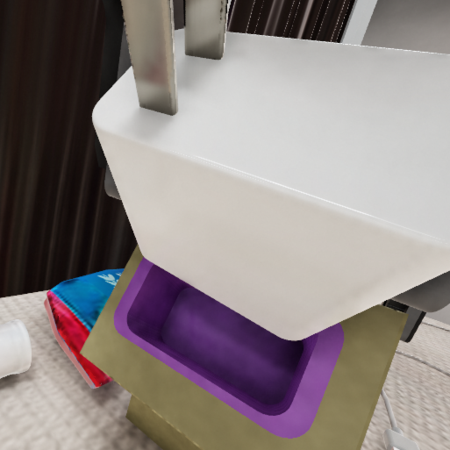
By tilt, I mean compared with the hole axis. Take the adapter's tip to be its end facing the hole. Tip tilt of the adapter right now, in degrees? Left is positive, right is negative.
+12°
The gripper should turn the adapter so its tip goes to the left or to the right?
So the tip goes to the right.
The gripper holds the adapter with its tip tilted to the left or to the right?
The tip is tilted to the left.
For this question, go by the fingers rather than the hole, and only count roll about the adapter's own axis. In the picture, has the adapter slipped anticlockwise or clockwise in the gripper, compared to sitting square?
clockwise
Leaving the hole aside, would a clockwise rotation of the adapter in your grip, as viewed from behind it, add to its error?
Yes
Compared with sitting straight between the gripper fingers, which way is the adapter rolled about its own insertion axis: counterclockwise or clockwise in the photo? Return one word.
clockwise
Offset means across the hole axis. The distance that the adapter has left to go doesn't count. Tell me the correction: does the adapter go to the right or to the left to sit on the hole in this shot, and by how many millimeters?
To the left, 14.8 millimeters
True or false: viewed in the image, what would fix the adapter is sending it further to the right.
False
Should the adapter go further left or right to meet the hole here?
left
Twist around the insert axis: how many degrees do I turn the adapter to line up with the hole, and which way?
5°, counterclockwise
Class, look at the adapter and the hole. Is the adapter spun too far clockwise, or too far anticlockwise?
clockwise
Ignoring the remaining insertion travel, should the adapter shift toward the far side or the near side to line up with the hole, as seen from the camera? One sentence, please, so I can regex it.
It should shift toward the near side.
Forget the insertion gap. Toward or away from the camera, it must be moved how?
Toward the camera
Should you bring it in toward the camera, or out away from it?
In toward the camera
